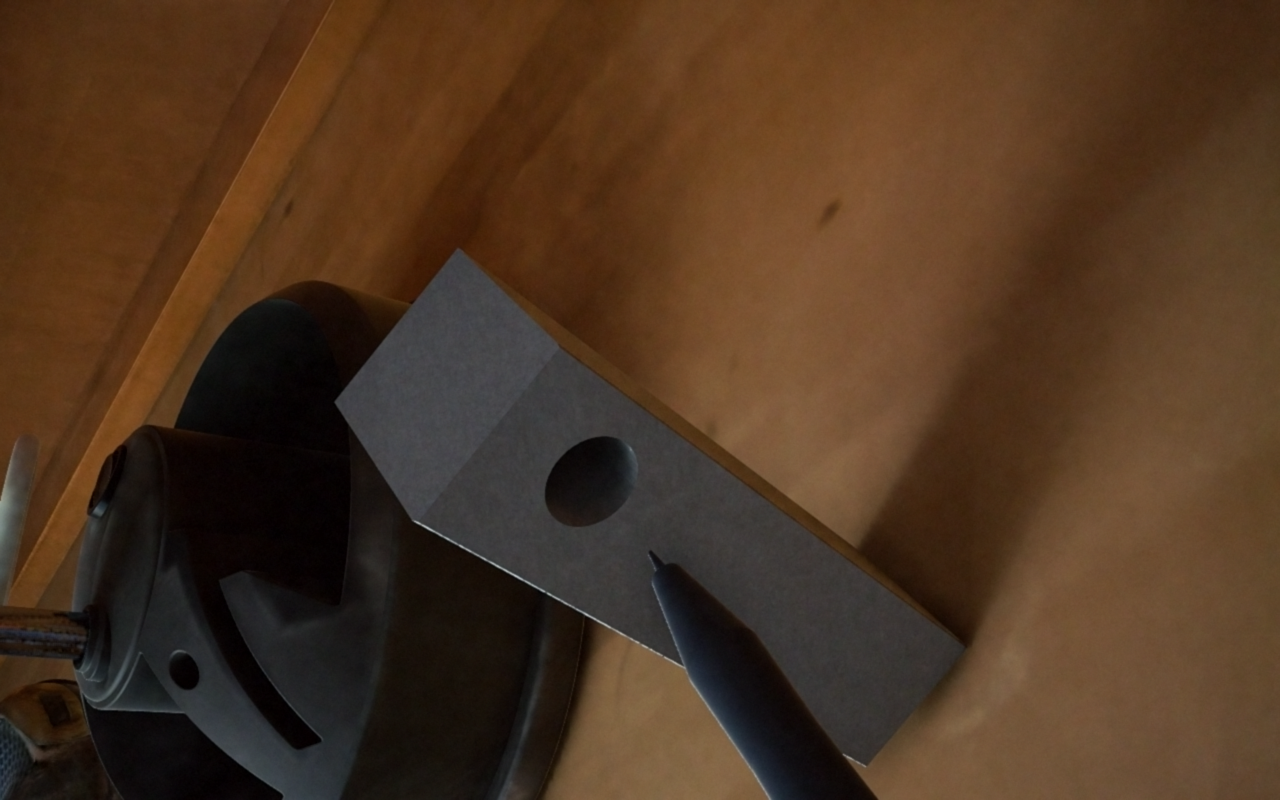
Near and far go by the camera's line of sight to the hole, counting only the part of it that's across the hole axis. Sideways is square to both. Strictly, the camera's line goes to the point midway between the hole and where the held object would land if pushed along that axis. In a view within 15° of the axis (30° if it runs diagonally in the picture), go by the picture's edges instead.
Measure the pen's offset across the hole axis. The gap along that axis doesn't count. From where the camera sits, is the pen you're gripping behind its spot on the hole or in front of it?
Behind

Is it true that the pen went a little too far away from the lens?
Yes

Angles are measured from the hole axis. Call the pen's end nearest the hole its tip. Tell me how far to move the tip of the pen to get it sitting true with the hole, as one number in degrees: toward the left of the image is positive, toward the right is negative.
5°

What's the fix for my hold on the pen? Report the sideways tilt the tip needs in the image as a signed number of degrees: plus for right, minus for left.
-5°

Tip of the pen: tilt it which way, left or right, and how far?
5° to the left
